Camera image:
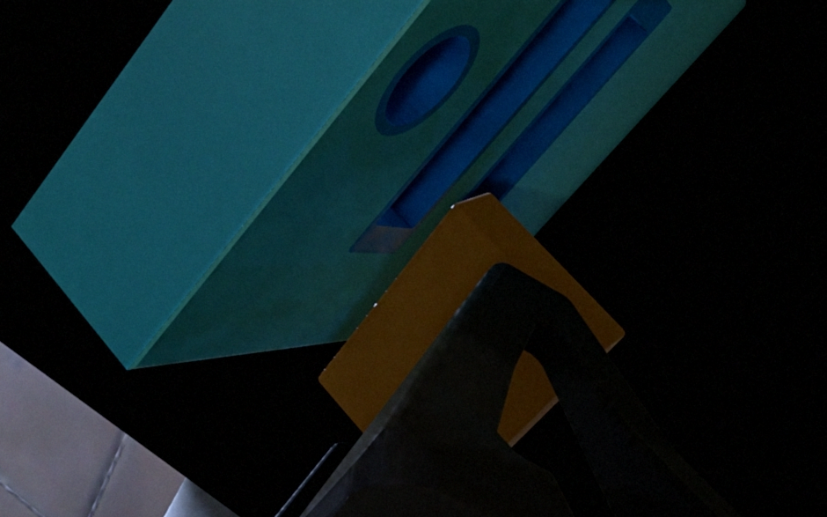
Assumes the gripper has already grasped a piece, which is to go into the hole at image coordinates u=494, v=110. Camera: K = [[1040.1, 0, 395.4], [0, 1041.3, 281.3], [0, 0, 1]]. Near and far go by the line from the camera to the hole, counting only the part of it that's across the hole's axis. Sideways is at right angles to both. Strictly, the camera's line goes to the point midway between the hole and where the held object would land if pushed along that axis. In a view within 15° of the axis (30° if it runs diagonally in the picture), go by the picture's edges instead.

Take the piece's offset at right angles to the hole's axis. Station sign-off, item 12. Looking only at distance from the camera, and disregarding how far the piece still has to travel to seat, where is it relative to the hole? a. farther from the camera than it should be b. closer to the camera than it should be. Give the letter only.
a

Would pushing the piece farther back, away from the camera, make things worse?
Yes

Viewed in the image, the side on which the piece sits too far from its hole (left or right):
Left

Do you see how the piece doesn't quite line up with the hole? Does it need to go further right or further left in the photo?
It needs to go further right.

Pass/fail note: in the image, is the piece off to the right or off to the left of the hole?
Off to the left

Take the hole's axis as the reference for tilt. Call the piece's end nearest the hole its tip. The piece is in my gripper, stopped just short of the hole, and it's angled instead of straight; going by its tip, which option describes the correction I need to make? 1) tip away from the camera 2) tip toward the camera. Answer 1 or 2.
1

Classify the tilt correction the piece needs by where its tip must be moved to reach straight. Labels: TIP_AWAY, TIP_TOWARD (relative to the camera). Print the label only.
TIP_AWAY
